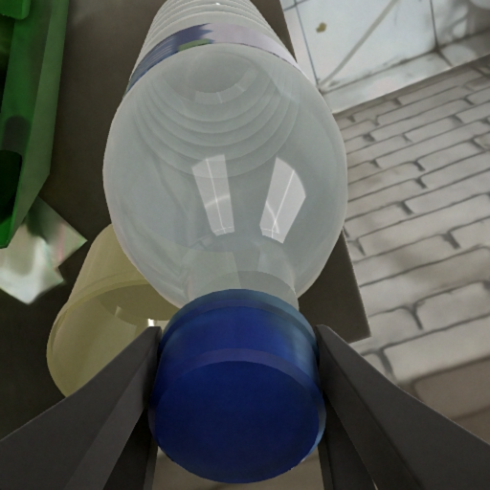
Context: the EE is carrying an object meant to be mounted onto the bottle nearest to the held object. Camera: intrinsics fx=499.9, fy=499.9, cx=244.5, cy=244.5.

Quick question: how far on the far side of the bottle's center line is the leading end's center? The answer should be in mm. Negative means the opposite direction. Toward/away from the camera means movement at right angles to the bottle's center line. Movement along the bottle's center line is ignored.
2
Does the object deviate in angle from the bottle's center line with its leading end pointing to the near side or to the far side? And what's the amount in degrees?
far side, 8°
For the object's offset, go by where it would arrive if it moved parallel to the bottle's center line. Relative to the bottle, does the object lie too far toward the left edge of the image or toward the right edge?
It lies too far toward the left edge.
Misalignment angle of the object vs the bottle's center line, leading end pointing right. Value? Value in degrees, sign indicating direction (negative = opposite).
5
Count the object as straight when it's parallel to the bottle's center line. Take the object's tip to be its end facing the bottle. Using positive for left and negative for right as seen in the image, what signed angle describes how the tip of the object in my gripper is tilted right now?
-5°
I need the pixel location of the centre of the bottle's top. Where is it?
(244,315)
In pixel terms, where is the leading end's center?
(238,358)
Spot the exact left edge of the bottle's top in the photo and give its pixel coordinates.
(189,322)
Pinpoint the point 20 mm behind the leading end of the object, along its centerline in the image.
(236,426)
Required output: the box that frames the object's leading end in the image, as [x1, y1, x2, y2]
[159, 289, 318, 418]
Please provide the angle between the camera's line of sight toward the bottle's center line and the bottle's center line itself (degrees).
41°
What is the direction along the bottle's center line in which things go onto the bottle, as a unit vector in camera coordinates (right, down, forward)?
[-0.09, -0.54, 0.84]
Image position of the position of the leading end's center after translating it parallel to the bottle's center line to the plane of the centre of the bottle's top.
(235,324)
